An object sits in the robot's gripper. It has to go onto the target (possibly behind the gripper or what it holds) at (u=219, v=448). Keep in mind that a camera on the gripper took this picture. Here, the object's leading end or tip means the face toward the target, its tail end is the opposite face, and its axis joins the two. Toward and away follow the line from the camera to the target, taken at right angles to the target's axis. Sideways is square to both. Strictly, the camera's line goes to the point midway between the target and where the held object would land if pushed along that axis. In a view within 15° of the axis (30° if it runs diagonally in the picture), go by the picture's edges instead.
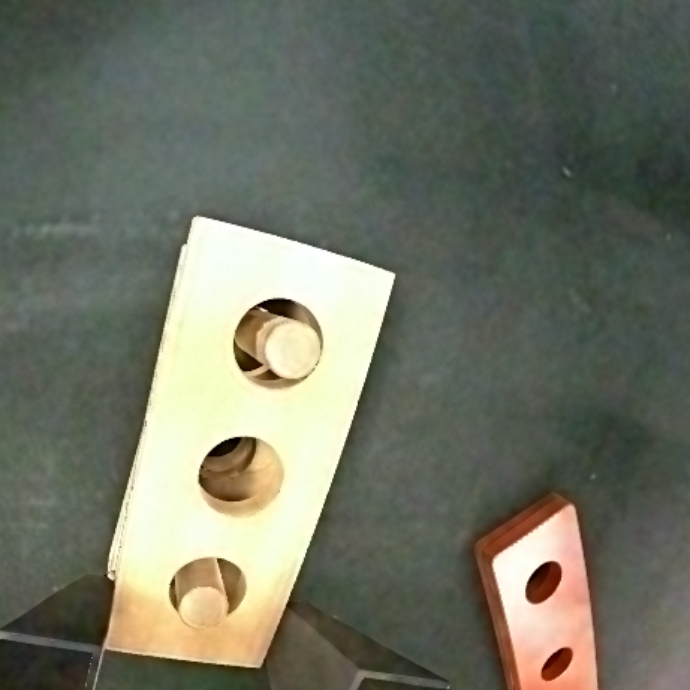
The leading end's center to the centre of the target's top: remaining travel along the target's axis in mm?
17.0 mm

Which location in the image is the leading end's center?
(232, 468)

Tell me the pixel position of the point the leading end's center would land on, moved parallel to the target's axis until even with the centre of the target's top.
(217, 438)

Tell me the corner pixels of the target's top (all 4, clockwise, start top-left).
(182, 241), (341, 282), (247, 618), (108, 598)

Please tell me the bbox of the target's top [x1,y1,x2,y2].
[108, 241, 341, 618]

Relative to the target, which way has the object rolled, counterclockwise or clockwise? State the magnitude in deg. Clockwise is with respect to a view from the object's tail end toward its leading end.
0 deg

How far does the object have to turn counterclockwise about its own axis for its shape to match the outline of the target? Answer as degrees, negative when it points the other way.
0

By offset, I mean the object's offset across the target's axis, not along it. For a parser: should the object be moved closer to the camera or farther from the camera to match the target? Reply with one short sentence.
It should be moved farther from the camera.

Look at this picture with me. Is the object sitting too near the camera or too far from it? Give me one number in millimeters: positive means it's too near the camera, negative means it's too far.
+2.0 mm

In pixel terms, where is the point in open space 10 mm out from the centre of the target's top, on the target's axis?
(228, 465)

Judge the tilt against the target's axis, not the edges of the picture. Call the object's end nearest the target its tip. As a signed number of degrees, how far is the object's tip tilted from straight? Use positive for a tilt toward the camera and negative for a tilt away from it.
+4°

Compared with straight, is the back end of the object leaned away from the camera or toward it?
Away from the camera
